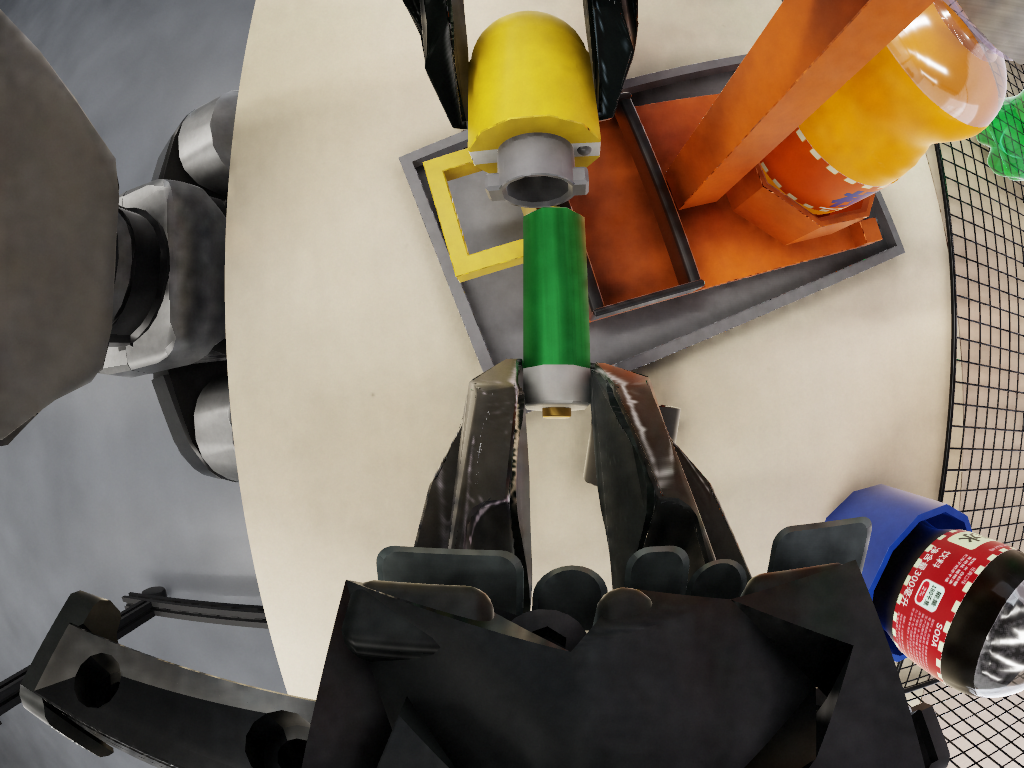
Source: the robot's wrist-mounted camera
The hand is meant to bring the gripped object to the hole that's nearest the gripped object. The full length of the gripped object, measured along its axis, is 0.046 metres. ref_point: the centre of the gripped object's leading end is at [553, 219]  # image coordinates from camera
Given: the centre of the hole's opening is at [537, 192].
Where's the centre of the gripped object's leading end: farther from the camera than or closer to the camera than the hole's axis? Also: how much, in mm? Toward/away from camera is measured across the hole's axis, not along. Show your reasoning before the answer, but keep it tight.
Leading end at [553, 219], hole at [537, 192]
Gap along the axis ≈ 10.7 mm
Pushed straight in, it lands at [550, 179]
Its miss has a component of 11.8 px closer to the camera
Scale that way ≈ 1.79 px/mm
Offset = 11.8 / 1.79 = 6.6 mm
=> Closer, 6.6 mm
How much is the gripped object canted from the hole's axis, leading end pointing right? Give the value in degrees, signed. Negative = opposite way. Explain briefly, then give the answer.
Leading end at [553, 219]
30 mm back along its center line: [555, 343]
If it were straight, that would be at [559, 345]
The difference has a component of 4.1 px left
At about 4.58 px/mm, that's 4.1 / 4.58 = 0.9 mm
Its rear end leans asin(0.9 / 30) = 2° that way, so its leading end points right
=> 2
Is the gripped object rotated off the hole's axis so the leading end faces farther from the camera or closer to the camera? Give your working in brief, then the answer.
If it were straight, the gripped object would be seen about 67° from end-on
It's seen about 62° from end-on
Its rear end leans 67 - 62 = 5° closer to the camera, so its leading end points farther from the camera
=> Farther
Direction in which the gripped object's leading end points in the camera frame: [0.01, -0.99, 0.16]
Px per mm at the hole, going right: 4.0
